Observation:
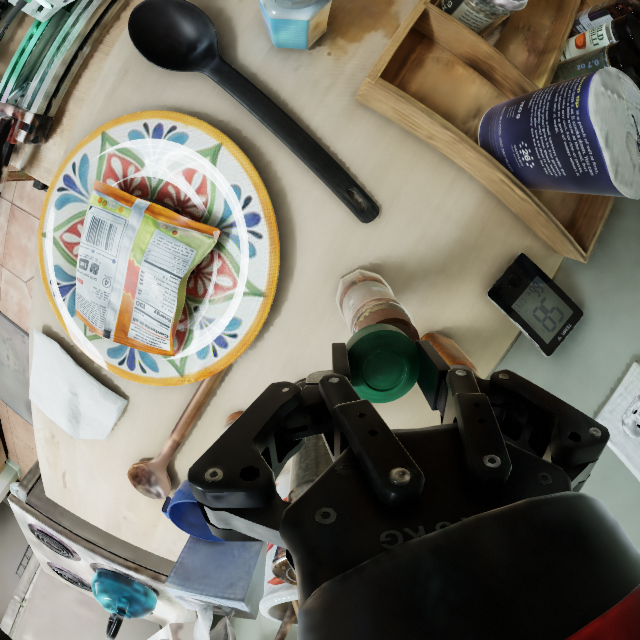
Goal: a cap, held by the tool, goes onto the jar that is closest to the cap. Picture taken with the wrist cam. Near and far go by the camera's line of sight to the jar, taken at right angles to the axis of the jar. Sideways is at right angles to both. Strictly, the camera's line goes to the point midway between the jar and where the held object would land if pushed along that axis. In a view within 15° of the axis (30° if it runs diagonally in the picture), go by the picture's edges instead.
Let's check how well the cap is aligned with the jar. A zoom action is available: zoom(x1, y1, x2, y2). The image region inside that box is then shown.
zoom(320, 320, 450, 450)
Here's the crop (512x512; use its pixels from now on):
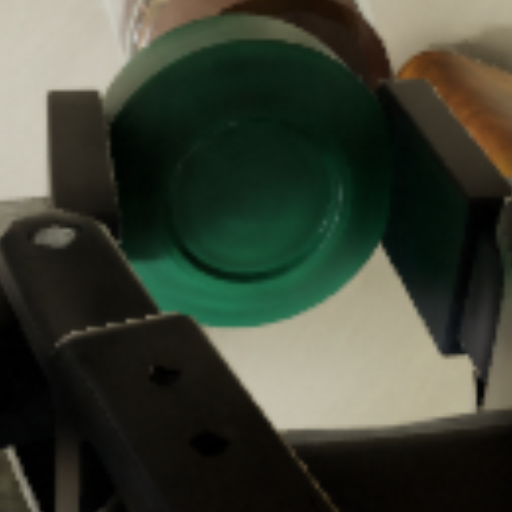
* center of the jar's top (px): (279, 106)
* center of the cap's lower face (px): (229, 149)
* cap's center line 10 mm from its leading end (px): (241, 175)
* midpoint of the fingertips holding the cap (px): (234, 146)
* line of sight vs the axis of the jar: 31 degrees
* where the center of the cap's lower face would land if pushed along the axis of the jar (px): (224, 136)
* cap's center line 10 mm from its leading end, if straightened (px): (245, 184)
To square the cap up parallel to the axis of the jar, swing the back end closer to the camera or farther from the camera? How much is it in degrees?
8 degrees farther
